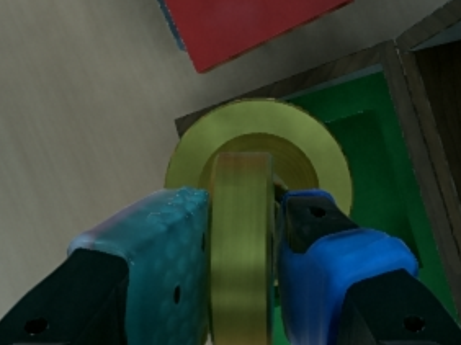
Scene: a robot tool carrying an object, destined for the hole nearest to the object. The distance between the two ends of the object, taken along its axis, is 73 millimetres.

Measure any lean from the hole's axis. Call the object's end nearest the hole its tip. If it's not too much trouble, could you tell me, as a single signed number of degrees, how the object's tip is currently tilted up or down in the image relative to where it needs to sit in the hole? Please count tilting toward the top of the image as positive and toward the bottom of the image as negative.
+3°

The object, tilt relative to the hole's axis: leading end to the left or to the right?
left

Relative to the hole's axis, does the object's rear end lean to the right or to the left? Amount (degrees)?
9° right

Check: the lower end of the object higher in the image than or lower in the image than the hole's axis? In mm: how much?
9 mm higher

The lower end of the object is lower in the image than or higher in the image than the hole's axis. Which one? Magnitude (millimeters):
9 mm higher

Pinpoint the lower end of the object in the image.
(259, 189)

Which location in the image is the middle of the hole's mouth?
(319, 209)

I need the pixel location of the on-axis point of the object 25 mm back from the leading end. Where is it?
(254, 209)

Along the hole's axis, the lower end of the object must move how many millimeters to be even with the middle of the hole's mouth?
Unclear when looking along the axis: roughly 29 to 51 mm. A side view would settle it.

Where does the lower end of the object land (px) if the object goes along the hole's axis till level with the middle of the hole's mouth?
(285, 175)

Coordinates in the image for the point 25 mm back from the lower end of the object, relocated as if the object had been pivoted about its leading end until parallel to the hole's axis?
(234, 203)

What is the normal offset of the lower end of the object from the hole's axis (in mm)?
13
